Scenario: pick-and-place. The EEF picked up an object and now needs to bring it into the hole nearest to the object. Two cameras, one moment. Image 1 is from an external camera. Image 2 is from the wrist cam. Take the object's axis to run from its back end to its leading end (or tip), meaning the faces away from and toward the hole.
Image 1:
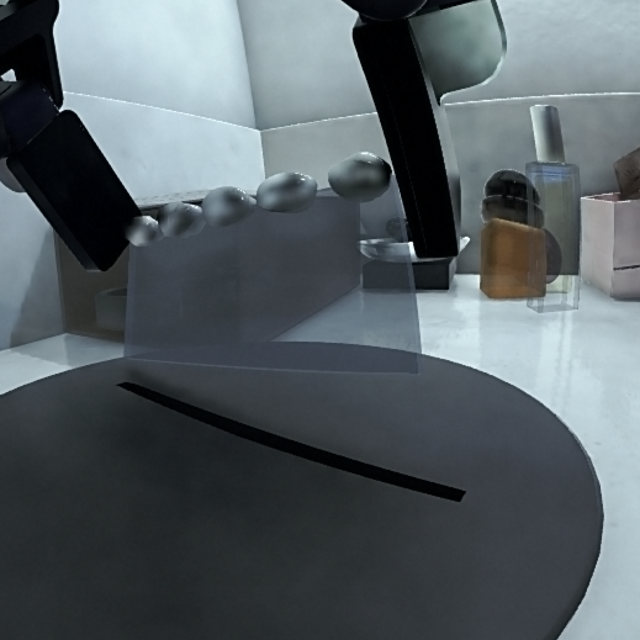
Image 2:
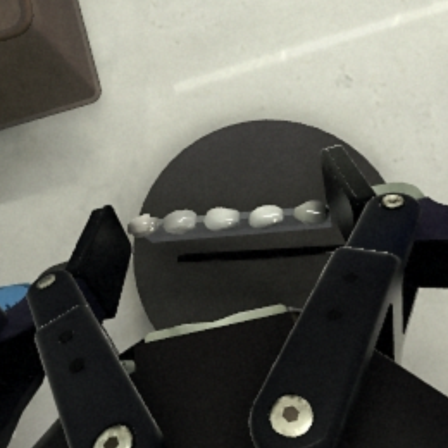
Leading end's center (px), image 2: [237, 232]
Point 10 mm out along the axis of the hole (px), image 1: [244, 377]
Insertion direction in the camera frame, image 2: [0.11, 0.04, 0.99]

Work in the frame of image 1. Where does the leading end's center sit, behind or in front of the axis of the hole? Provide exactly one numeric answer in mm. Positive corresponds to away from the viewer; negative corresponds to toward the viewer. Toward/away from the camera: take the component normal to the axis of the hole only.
15

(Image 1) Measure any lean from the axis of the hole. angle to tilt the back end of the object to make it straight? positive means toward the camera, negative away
+10.5°

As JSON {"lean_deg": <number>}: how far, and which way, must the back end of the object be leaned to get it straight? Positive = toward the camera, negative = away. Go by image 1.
{"lean_deg": 10.5}
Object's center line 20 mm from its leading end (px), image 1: [230, 267]
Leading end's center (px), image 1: [235, 368]
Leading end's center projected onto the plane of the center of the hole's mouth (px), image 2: [238, 233]
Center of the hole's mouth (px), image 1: [245, 431]
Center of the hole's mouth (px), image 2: [265, 254]
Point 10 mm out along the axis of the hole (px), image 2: [265, 254]
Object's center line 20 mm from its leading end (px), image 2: [226, 224]
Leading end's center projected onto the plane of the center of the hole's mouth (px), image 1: [236, 399]
